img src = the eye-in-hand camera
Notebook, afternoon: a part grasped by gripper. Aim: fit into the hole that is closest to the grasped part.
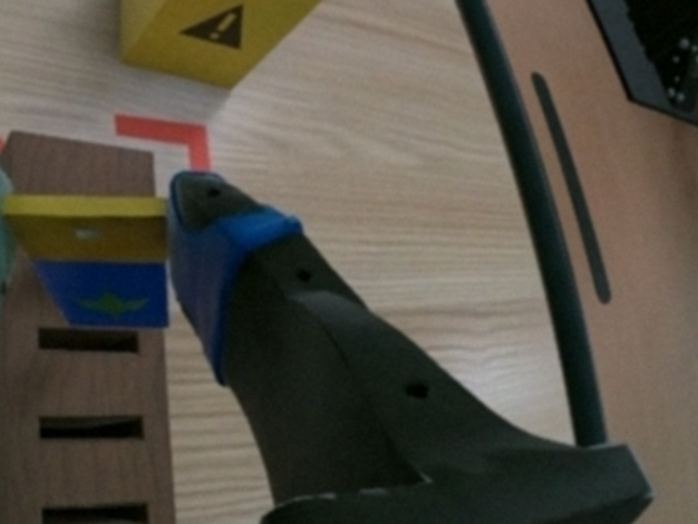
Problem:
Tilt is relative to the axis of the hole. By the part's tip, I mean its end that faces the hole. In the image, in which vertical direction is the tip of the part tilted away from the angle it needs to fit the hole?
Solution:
Down
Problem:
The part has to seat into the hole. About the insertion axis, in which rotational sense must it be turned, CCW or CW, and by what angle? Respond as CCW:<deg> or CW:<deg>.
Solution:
CCW:5
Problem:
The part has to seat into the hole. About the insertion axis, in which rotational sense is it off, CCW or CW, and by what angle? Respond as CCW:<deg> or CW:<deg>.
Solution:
CW:5
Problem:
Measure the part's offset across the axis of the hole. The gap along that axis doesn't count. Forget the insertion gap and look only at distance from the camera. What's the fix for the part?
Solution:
Move it toward the camera.
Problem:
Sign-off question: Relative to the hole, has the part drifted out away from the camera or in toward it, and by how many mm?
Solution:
Out away from the camera, 5 mm
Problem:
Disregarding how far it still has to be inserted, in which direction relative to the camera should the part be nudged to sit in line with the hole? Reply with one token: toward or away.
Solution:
toward
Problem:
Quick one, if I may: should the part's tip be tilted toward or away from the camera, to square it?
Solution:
Toward
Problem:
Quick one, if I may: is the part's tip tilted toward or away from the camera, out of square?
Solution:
Away
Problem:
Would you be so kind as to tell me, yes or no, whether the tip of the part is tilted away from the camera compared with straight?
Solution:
Yes
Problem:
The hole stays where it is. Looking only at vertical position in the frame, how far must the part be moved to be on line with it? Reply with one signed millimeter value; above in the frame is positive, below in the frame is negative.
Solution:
-1 mm
